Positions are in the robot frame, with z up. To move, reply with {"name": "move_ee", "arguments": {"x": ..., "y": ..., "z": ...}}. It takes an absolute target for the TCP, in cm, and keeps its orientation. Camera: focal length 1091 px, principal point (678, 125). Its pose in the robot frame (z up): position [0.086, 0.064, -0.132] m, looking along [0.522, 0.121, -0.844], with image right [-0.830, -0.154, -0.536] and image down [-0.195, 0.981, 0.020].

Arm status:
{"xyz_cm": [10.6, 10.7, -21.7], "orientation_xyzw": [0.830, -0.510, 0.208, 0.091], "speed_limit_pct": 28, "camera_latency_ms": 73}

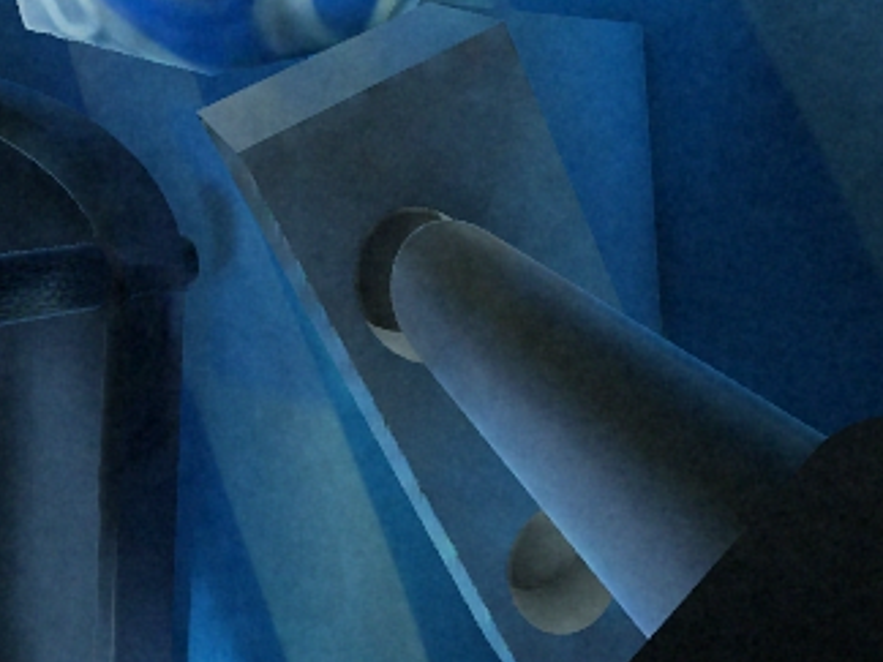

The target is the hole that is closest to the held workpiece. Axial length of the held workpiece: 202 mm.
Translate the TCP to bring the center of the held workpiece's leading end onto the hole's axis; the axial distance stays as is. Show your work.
Now at [10.6, 10.7, -21.7]
Move by [0.1, 0.2, 0.1]
x: 10.6 + 0.1 = 10.7
y: 10.7 + 0.2 = 10.9
z: -21.7 + 0.1 = -21.6
So: {"name": "move_ee", "arguments": {"x": 10.7, "y": 10.9, "z": -21.6}}
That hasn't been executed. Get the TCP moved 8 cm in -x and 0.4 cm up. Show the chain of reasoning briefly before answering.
Now at [10.6, 10.7, -21.7]
Move by [-8.0, 0.0, 0.4]
x: 10.6 - 8.0 = 2.6
y: 10.7 + 0.0 = 10.7
z: -21.7 + 0.4 = -21.3
So: {"name": "move_ee", "arguments": {"x": 2.6, "y": 10.7, "z": -21.3}}
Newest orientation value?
[0.830, -0.510, 0.208, 0.091]
